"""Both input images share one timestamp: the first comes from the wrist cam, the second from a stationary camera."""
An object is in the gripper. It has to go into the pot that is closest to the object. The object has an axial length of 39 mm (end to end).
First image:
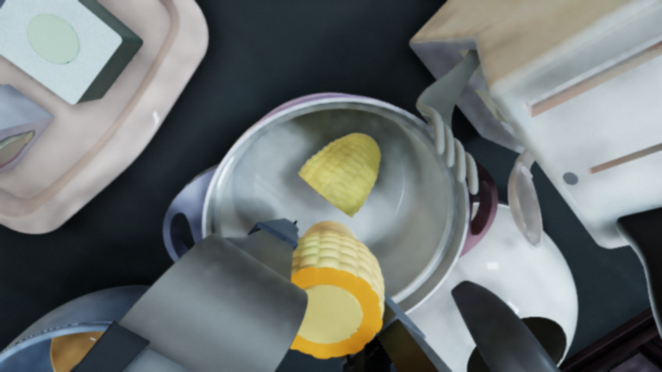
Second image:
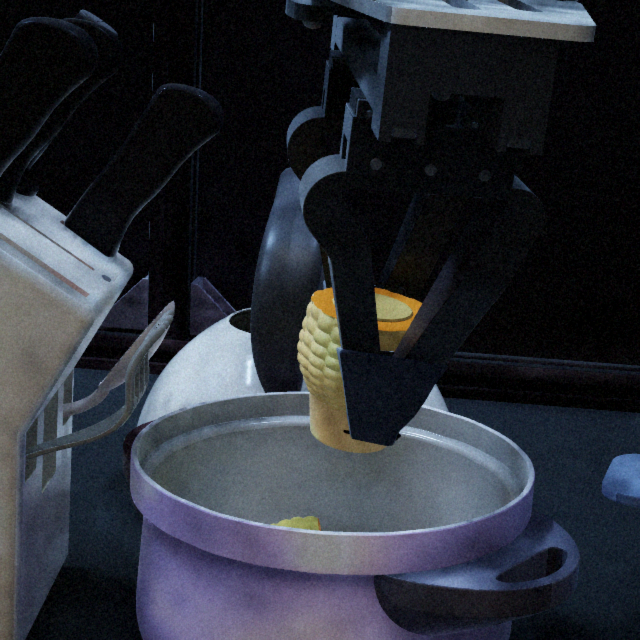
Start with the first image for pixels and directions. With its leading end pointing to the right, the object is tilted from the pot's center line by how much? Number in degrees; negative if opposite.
+9
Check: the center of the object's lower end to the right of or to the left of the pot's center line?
Left
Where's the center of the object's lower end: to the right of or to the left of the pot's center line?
Left
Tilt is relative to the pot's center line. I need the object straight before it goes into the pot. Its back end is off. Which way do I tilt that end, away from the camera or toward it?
Away from the camera.
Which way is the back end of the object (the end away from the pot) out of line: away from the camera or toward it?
Toward it
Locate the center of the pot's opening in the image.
(341, 233)
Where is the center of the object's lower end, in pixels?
(329, 244)
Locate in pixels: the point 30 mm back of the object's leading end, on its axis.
(326, 296)
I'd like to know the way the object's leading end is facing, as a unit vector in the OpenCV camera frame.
[0.03, -0.37, 0.93]
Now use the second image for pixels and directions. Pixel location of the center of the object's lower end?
(349, 435)
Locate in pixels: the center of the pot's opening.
(332, 456)
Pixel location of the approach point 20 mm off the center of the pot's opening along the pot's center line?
(336, 387)
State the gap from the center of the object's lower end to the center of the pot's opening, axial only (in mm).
7.6 mm
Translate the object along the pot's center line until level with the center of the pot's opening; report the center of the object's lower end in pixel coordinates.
(348, 461)
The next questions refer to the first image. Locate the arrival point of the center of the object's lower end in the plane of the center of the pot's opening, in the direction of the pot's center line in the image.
(327, 235)
